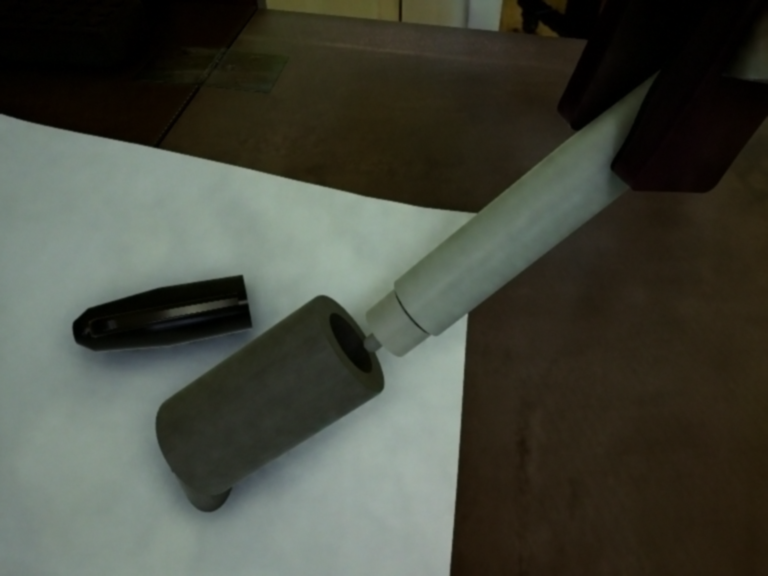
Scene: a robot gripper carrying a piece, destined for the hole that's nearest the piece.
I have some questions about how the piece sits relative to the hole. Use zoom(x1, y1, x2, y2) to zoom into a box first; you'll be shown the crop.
zoom(290, 180, 580, 470)
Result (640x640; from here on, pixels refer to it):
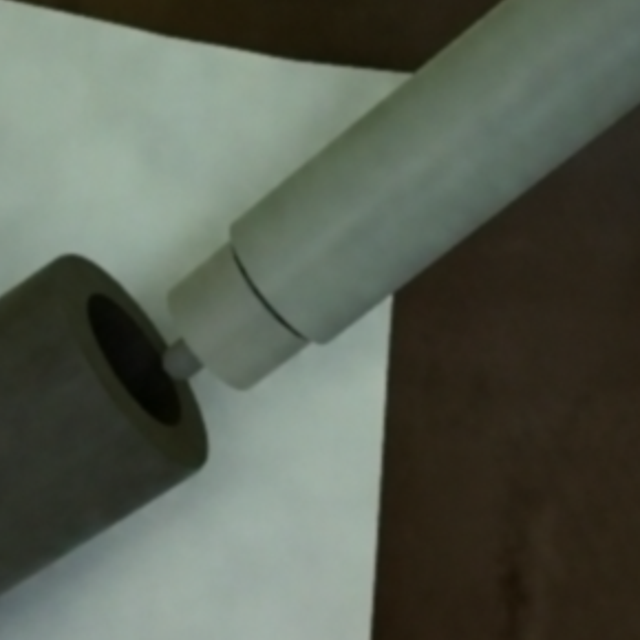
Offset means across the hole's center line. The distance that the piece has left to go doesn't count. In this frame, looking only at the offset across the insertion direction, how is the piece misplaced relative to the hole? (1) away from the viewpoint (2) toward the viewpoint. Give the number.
1
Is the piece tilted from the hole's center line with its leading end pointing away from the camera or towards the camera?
away
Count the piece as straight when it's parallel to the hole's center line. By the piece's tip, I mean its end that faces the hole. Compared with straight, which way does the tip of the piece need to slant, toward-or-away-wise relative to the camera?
Toward the camera
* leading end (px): [167, 371]
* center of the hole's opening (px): [135, 359]
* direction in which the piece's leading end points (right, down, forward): [-0.74, 0.60, 0.31]
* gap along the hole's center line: 1.6 mm
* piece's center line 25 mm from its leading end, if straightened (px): [361, 245]
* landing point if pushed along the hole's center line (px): [155, 379]
